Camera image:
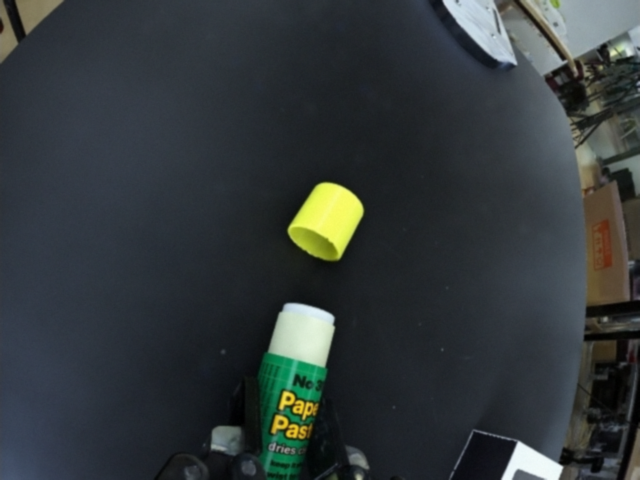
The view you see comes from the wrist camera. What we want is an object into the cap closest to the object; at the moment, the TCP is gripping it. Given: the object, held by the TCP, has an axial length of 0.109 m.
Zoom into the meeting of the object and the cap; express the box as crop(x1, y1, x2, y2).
crop(100, 130, 450, 480)
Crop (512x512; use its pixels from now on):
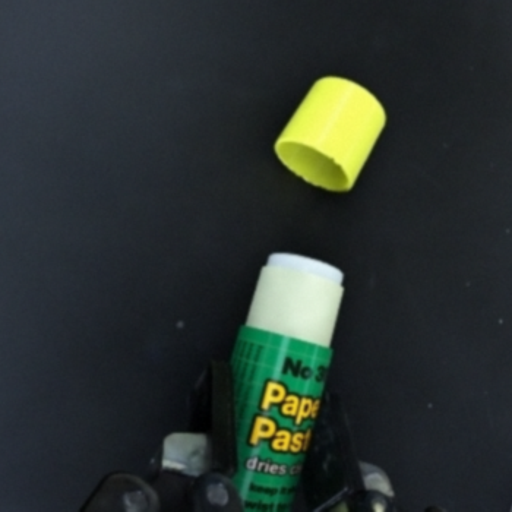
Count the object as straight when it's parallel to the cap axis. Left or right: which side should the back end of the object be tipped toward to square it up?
Left
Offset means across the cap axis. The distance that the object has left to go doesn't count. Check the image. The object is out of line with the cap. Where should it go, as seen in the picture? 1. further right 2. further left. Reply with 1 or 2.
2
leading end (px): [306, 265]
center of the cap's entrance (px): [312, 166]
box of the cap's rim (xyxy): [277, 141, 348, 189]
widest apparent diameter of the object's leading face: 76 px
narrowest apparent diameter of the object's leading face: 15 px
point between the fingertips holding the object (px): [264, 393]
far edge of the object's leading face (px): [301, 271]
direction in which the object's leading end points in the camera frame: [0.24, -0.88, 0.41]
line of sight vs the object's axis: 78°
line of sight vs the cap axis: 68°
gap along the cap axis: 3.09 cm
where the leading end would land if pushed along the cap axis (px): [348, 187]
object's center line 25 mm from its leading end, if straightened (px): [268, 332]
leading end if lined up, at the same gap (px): [267, 242]
